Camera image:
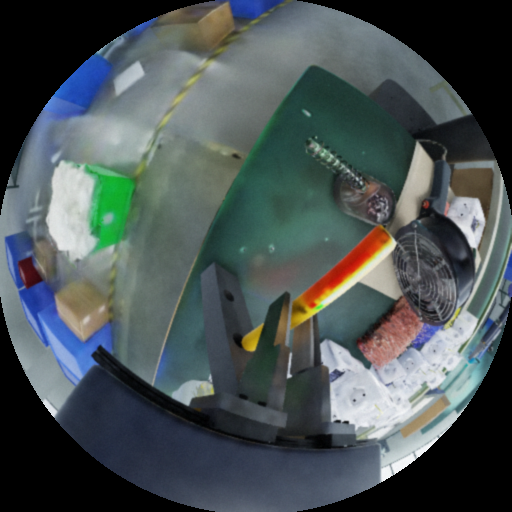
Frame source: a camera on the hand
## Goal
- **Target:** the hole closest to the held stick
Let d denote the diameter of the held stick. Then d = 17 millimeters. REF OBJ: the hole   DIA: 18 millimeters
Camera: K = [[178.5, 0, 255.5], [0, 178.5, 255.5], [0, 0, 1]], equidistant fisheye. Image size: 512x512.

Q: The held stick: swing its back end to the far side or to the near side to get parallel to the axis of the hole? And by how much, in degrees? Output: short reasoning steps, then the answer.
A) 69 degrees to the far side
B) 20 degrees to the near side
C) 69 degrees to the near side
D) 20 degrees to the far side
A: If it were straight, the held stick would be seen about 59° from end-on
It's seen about 39° from end-on
Its back end leans 59 - 39 = 20° to the near side, so its leading end points to the far side
Final answer: D
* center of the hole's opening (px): (239, 340)
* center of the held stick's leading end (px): (248, 343)
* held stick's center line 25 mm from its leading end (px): (263, 334)
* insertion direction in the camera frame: [-0.75, 0.63, 0.21]
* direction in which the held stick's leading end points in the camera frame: [-0.56, 0.65, 0.51]
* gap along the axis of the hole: 6.2 mm
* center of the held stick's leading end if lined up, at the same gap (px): (243, 337)
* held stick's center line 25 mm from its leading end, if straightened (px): (268, 331)
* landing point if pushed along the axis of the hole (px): (243, 346)
